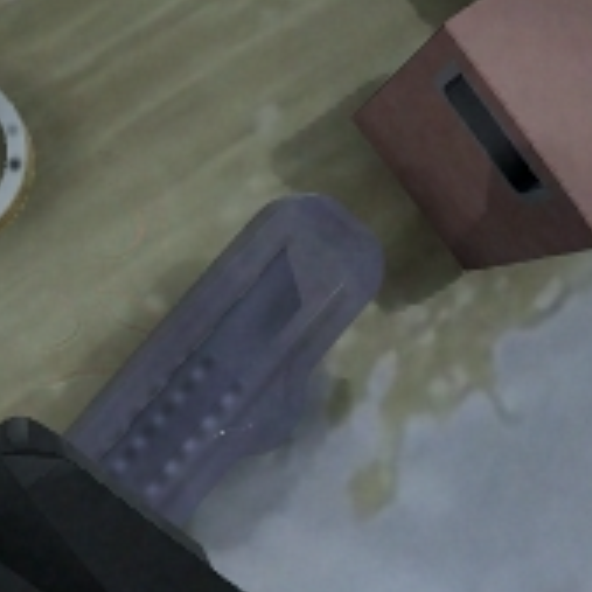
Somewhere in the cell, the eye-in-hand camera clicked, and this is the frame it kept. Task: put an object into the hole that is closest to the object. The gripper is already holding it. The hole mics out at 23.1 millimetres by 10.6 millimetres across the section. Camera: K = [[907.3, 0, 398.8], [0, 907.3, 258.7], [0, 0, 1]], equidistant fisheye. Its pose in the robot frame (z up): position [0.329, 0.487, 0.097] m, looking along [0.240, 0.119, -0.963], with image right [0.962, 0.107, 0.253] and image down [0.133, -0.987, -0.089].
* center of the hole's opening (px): (490, 136)
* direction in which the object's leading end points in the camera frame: [0.62, -0.74, 0.25]
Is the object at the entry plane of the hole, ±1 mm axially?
no
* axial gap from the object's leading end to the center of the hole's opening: 26.3 mm
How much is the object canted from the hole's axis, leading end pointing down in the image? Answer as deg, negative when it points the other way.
-11
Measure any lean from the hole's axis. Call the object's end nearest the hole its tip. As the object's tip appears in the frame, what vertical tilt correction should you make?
Tip tilted down
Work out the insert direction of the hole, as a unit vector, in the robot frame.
[0.71, 0.71, 0.00]
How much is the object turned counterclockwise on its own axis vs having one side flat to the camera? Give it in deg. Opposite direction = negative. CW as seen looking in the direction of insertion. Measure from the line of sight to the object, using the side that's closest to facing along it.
-20
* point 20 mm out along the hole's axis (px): (400, 206)
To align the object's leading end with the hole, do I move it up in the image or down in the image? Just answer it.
down
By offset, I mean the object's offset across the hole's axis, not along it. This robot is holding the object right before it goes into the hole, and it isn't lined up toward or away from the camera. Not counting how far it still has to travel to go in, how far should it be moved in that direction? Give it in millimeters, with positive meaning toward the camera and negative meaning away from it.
+7.1 mm
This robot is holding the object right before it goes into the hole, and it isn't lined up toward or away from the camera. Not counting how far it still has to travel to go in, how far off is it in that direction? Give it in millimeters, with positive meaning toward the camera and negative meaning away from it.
-7.1 mm
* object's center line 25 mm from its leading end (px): (249, 332)
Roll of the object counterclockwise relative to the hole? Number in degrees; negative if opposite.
-15
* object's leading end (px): (347, 217)
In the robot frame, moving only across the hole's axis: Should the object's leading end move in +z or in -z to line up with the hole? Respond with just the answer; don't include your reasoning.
+z
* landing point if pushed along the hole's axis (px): (464, 129)
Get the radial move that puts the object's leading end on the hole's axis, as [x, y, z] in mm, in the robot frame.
[2.5, -2.5, 7.2]
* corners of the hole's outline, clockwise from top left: (439, 88), (460, 72), (543, 187), (518, 195)
